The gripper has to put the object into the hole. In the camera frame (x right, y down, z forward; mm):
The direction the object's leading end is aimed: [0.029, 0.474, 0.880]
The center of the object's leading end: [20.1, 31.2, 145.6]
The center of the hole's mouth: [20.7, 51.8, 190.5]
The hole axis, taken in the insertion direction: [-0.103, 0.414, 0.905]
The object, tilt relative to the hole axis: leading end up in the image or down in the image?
down
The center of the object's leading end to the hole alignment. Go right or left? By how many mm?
right, 5.7 mm
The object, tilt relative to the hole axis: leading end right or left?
right
